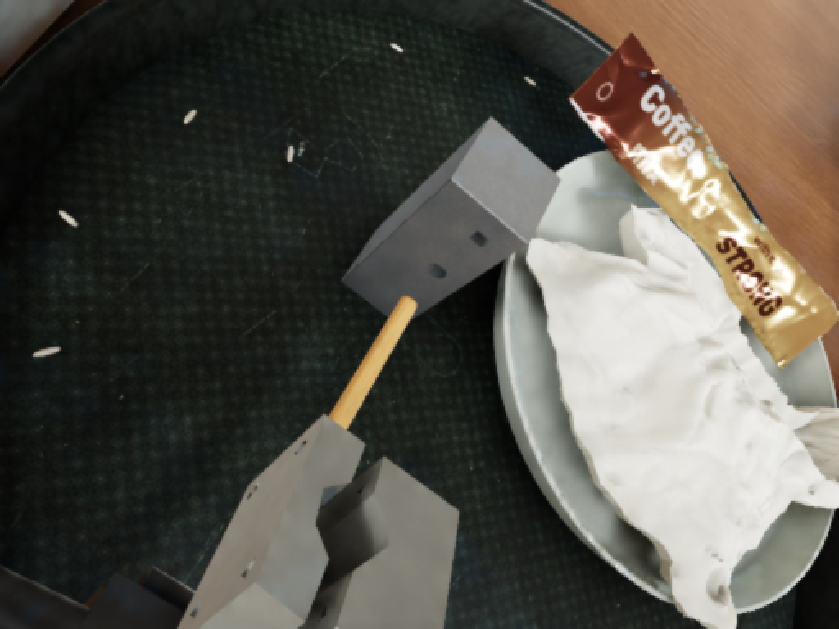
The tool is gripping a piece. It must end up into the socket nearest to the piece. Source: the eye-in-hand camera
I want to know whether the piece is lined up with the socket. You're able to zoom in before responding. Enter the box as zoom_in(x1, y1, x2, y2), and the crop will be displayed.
zoom_in(320, 230, 490, 400)
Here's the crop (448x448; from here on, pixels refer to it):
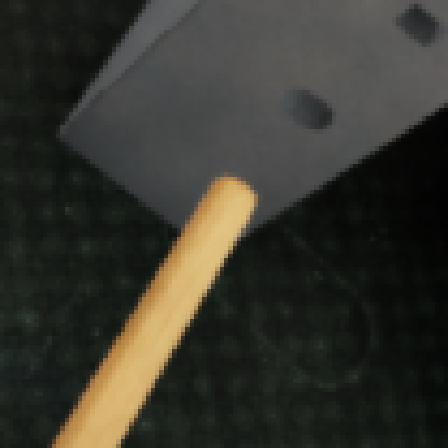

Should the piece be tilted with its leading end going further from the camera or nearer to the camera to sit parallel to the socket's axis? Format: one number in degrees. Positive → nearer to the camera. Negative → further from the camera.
0

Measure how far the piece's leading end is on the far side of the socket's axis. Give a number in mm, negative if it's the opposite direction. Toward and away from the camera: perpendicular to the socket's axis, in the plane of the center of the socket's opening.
7.1

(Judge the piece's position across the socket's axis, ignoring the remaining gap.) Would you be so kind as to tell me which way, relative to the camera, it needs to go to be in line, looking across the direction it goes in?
Toward the camera
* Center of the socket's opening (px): (306, 109)
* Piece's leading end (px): (237, 188)
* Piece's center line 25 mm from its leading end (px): (134, 363)
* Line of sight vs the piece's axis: 58°
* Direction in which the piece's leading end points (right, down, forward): [0.43, -0.74, 0.52]
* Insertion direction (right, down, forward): [0.44, -0.74, 0.51]
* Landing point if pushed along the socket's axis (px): (273, 130)
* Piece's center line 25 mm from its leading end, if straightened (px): (132, 362)
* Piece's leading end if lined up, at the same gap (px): (271, 168)
